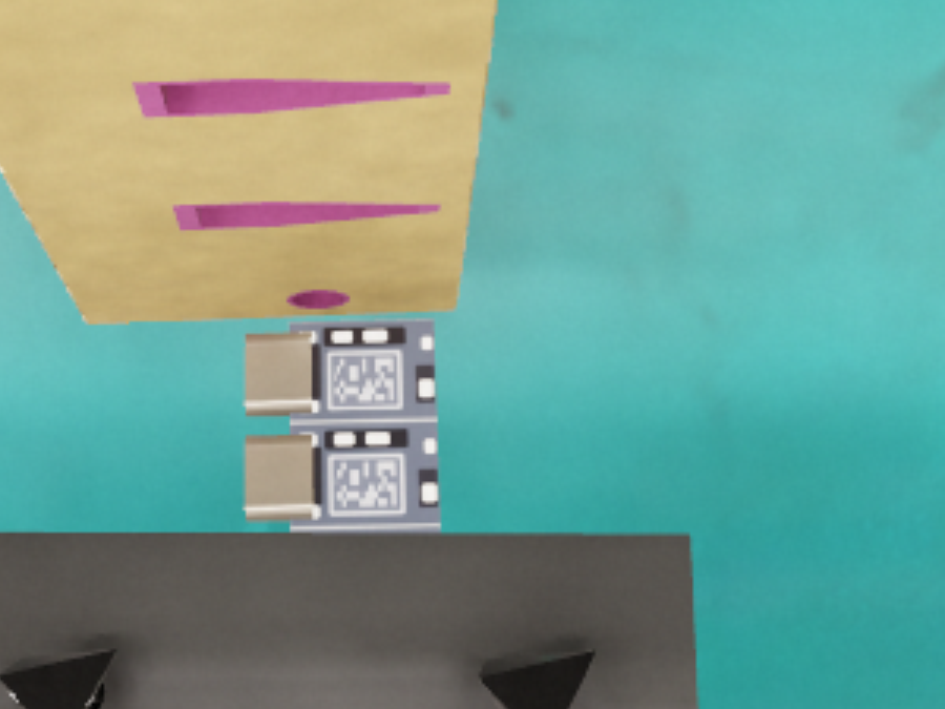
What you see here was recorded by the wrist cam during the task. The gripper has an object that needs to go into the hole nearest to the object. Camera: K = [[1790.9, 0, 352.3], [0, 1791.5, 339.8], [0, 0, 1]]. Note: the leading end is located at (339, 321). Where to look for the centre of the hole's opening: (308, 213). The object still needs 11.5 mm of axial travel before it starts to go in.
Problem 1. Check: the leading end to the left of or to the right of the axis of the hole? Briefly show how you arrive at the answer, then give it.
Leading end at (339, 321), hole at (308, 213)
Gap along the axis ≈ 11.5 mm
Pushed straight in, it lands at (336, 218)
Its miss has a component of 28.1 px to the right
Scale that way ≈ 9.5 px/mm
Offset = 28.1 / 9.5 = 3.0 mm
Final answer: Right

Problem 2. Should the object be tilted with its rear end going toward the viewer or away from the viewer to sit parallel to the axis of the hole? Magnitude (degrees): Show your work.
If it were straight, the object would be seen about 73° from end-on
It's seen about 73° from end-on
Its rear end leans 73 - 73 = 0°
Final answer: 0 degrees

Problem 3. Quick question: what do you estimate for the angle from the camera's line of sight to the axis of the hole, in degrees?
70 degrees

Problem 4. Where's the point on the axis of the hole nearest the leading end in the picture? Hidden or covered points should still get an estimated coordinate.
(311, 317)
